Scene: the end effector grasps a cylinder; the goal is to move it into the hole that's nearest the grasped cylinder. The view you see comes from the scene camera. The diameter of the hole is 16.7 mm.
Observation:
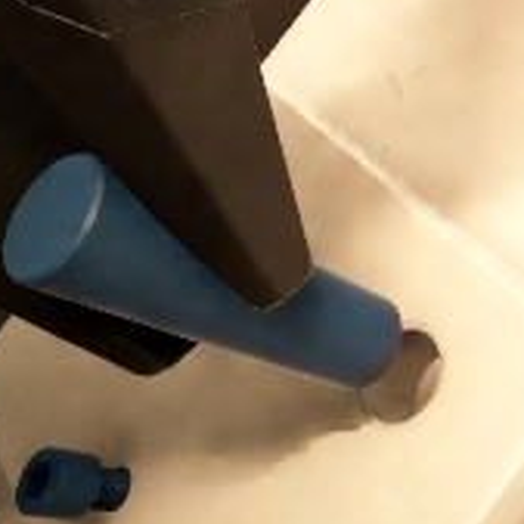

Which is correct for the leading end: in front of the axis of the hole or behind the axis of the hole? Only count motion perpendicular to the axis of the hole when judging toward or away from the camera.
In front
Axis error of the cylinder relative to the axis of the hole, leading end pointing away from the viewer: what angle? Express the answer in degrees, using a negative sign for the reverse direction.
0
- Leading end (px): x=364, y=342
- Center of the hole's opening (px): x=401, y=375
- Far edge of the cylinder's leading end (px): x=332, y=331
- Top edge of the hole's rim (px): x=420, y=330
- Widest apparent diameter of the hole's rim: 97 px
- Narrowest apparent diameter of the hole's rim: 70 px
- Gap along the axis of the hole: 11.8 mm
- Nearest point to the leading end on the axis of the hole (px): x=351, y=358
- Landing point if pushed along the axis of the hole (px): x=413, y=361
